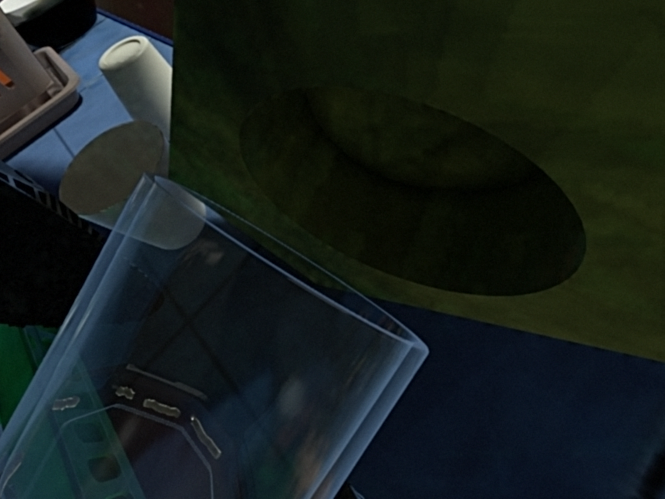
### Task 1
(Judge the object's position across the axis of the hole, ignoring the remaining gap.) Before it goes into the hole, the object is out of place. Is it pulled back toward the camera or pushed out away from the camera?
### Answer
Pushed out
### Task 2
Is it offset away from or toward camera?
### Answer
Away
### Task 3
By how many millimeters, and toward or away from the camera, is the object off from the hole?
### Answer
4 mm away from the camera.
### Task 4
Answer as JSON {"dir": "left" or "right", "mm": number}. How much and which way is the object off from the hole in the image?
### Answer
{"dir": "left", "mm": 14}
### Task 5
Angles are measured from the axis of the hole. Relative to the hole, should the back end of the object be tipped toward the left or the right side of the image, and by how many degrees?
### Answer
Toward the right side, 1.8 degrees
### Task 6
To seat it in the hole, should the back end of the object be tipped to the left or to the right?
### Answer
right
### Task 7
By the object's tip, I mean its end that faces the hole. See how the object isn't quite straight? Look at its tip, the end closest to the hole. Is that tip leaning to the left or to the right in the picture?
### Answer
Right
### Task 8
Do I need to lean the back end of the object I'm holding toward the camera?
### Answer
Yes.
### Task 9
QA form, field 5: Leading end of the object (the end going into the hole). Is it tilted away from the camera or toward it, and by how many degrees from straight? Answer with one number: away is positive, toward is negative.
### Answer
-15.6°
